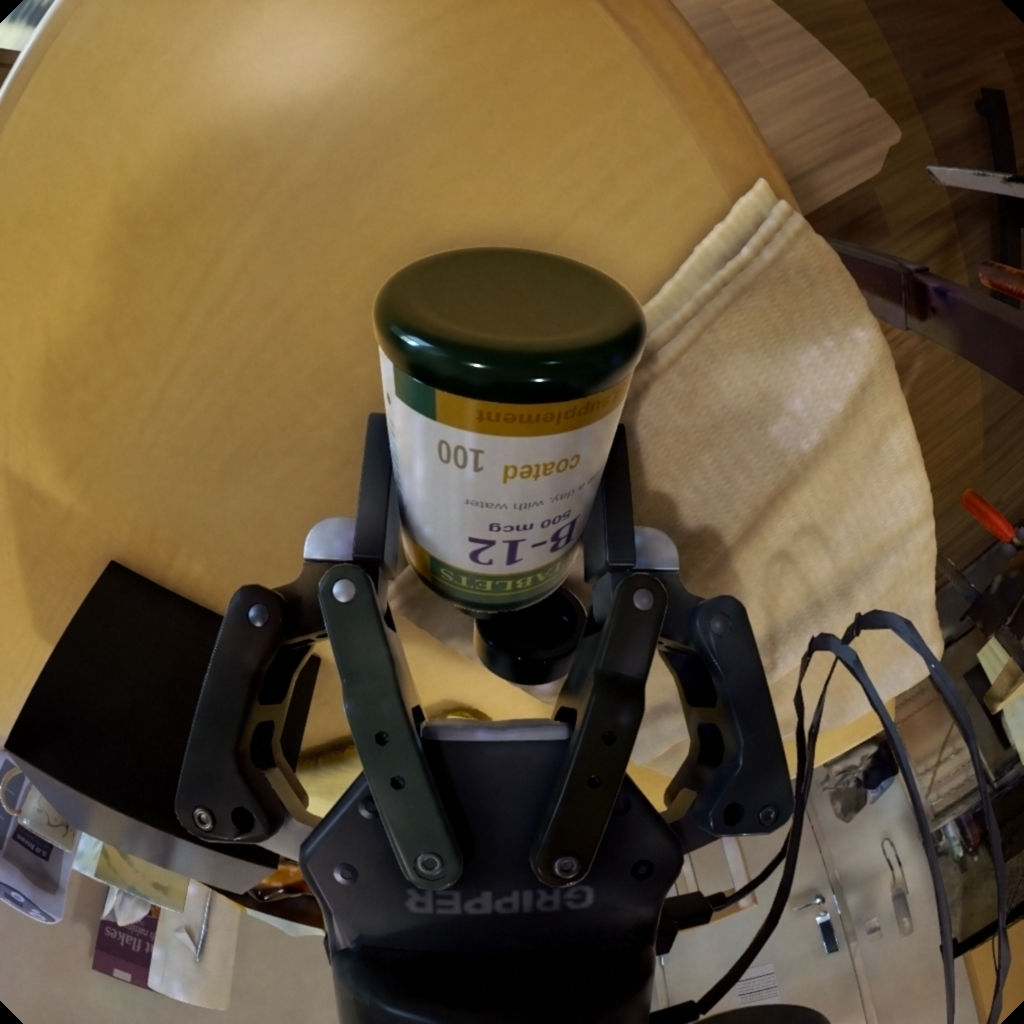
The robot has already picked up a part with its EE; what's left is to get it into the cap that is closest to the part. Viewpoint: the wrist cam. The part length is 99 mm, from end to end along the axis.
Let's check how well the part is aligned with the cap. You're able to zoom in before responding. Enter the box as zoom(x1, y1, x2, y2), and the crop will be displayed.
zoom(200, 170, 800, 770)
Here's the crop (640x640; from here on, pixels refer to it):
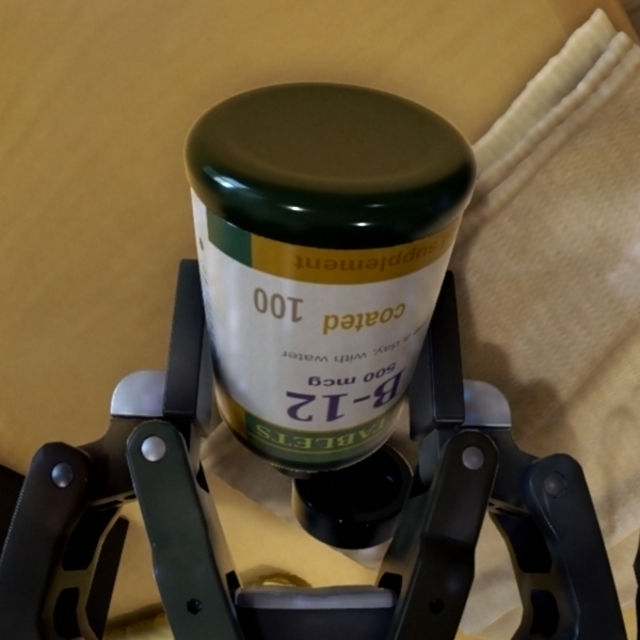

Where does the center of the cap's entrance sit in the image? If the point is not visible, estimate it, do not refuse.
[354, 475]

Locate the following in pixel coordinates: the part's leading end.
[306, 435]

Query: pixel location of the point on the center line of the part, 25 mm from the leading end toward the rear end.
[310, 387]

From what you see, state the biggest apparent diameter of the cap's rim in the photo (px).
96

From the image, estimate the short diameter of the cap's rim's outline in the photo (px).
71

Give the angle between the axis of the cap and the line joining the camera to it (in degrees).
42

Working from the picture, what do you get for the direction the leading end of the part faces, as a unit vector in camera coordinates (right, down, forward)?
[-0.08, 0.63, 0.77]

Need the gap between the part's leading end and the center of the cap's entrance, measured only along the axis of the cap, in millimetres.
13

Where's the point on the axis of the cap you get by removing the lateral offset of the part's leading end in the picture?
[358, 446]

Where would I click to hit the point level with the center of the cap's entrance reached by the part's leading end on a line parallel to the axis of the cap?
[304, 463]

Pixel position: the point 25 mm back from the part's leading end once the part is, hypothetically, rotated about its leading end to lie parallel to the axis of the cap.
[310, 370]

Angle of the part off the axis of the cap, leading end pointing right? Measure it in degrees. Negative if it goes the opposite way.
-2

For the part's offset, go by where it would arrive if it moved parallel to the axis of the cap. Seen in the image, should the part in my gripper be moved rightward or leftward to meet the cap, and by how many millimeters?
Rightward, 16 mm

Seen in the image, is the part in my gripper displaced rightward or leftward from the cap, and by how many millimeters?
Leftward, 16 mm

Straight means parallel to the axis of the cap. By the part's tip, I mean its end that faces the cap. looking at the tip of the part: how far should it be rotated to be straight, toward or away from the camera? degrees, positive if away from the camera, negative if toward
-15°

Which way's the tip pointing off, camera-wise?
Away from the camera.

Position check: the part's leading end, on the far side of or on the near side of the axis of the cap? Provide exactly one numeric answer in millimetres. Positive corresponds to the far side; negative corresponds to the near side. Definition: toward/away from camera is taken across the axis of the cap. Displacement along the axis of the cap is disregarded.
3

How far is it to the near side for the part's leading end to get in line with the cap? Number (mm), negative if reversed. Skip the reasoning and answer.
3

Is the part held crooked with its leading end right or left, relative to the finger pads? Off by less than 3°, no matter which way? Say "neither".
neither
